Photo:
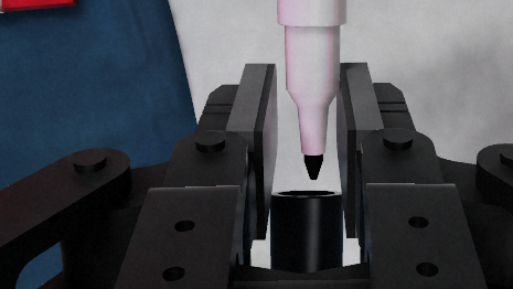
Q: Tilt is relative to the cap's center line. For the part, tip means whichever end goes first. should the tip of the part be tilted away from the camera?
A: no

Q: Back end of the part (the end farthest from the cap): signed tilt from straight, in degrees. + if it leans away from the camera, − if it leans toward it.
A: -15°

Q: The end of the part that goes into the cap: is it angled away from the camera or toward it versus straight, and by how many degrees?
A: Away from the camera, 15°

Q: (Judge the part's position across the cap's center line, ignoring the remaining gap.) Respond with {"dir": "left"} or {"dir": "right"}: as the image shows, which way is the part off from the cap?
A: {"dir": "right"}
